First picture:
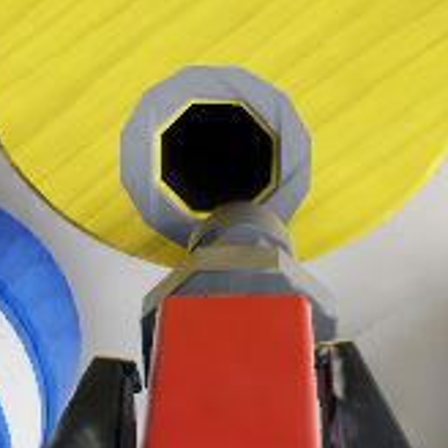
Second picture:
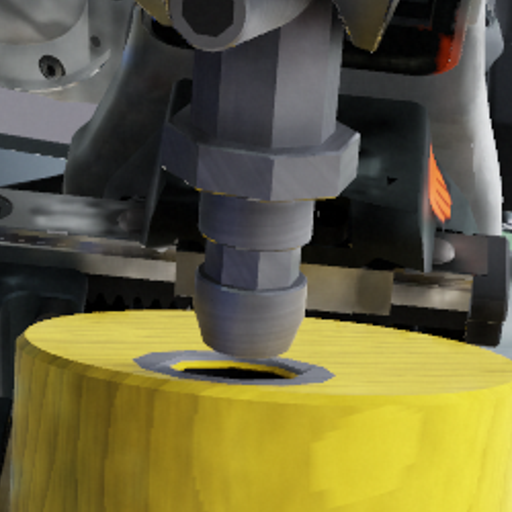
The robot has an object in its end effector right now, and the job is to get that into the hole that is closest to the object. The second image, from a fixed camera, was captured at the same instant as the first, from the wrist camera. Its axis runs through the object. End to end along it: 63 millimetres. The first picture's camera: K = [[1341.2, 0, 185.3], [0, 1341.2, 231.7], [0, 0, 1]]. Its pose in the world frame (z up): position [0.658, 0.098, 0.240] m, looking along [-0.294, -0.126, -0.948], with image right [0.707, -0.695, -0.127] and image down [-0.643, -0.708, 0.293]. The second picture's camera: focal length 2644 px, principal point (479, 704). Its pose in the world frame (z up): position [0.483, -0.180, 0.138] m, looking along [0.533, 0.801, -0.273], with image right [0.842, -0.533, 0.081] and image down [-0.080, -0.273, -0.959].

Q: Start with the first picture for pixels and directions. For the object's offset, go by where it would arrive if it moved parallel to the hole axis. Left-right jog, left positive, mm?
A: 5.8 mm
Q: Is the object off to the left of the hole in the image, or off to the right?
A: It's off to the right.
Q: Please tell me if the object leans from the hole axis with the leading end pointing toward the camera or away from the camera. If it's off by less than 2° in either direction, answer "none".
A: Toward
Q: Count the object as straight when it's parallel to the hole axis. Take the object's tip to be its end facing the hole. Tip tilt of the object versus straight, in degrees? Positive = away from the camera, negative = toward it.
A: -9°
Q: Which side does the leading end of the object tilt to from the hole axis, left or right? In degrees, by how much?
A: Left, 8°
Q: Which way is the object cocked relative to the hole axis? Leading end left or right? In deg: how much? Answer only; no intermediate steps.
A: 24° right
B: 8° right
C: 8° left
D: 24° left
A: C
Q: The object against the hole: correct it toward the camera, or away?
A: toward the camera
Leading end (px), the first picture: (242, 237)
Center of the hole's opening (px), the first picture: (215, 161)
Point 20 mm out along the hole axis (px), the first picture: (194, 209)
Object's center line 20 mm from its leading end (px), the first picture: (239, 333)
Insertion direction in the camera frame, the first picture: [0.13, -0.29, 0.95]
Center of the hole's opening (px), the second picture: (234, 368)
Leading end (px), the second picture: (246, 344)
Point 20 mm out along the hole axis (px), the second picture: (244, 186)
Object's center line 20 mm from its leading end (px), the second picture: (260, 164)
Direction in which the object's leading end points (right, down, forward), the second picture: [-0.11, 0.88, 0.46]
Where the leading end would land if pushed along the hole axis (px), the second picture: (244, 381)
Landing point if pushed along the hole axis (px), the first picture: (245, 227)
